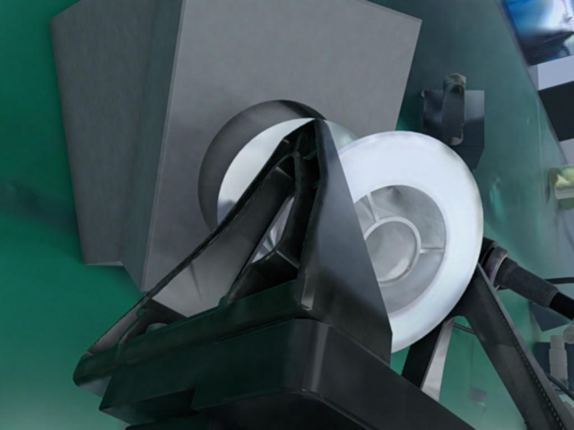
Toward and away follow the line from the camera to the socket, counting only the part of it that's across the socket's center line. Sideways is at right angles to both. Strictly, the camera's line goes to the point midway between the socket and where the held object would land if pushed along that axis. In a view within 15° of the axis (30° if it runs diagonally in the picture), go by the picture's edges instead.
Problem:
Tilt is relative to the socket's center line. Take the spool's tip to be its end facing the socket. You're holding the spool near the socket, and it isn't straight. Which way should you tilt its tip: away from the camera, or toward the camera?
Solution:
toward

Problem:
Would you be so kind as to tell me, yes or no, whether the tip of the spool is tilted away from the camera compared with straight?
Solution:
Yes

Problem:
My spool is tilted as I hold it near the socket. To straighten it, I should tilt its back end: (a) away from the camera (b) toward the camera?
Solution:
a

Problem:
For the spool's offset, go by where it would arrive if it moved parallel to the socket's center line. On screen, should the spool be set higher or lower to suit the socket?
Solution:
higher
